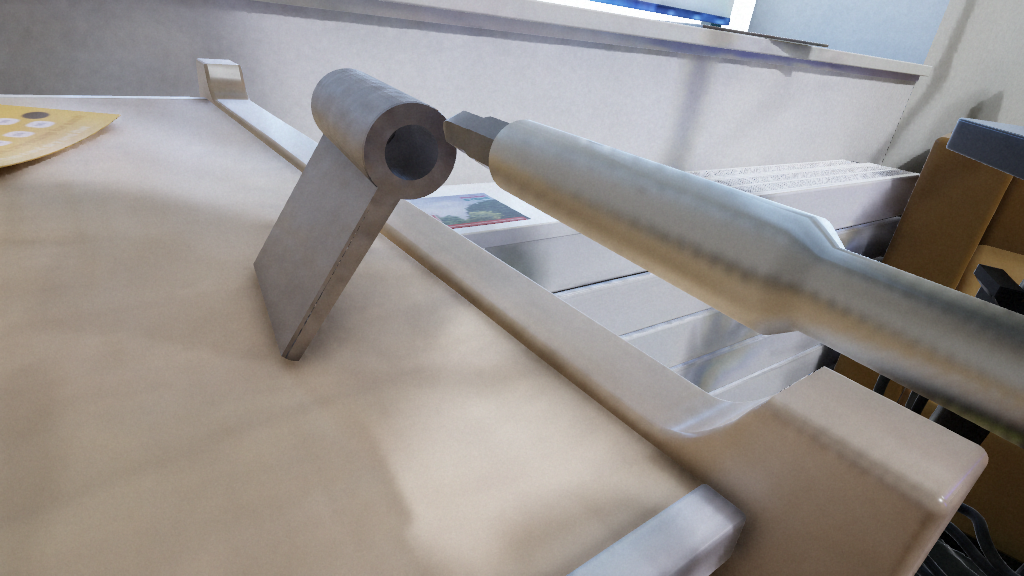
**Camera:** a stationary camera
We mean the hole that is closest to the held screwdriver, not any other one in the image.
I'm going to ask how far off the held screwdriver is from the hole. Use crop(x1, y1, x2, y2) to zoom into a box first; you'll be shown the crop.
crop(280, 0, 550, 270)
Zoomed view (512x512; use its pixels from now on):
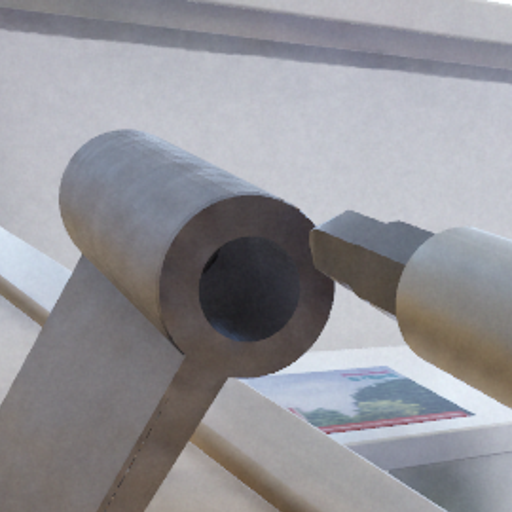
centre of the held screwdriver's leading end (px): [319, 237]
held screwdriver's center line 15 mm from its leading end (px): [408, 276]
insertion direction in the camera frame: [-0.48, -0.43, 0.77]
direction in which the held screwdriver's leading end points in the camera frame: [-0.49, -0.40, 0.77]
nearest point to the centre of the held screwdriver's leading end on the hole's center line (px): [310, 333]
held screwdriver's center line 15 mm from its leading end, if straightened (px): [404, 282]
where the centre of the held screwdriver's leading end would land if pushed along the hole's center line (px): [257, 203]
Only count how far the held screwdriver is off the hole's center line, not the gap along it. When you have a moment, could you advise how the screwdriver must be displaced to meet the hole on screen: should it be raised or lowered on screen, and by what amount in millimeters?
Lowered, 7.7 mm
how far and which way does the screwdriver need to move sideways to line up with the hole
1.3 mm left
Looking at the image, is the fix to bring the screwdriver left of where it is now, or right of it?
The fix is to bring it left.
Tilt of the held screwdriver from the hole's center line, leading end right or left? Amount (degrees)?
1 degree left
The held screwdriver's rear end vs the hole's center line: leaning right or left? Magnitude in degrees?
1 degree right
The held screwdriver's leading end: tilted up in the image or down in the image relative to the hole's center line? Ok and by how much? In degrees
1 degree down
